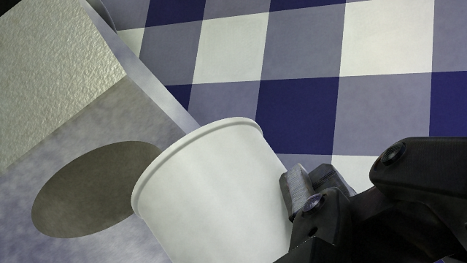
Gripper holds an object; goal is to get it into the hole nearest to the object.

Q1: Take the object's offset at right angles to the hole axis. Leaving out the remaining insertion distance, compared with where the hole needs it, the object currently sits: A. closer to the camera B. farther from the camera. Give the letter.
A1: A
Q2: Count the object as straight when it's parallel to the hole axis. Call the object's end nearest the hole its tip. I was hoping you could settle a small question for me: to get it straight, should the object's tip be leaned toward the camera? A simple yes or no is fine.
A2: No
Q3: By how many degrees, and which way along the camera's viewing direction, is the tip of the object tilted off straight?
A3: 4° toward the camera
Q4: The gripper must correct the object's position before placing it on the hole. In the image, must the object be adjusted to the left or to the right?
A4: To the left
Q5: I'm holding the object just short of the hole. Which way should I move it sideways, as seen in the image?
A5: Left.
